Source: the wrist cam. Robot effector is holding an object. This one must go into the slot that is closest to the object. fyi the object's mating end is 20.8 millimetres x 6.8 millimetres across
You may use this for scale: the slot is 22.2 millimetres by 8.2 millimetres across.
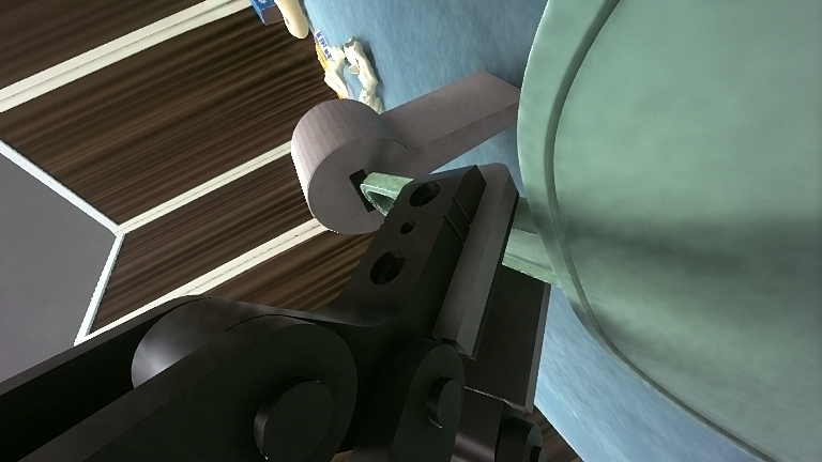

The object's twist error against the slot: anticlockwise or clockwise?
The twist error is anticlockwise.
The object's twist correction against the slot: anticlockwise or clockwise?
The twist correction is clockwise.
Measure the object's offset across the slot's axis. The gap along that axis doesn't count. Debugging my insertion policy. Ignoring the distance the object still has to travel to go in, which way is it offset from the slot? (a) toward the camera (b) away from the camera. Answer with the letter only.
a
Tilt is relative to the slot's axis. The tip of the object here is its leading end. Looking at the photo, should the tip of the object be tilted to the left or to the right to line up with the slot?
To the right.
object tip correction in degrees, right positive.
20
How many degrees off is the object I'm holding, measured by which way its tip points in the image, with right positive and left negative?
-20°
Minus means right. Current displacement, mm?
-1 mm
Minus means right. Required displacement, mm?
1 mm
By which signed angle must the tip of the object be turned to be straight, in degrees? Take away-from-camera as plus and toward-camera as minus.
-18°
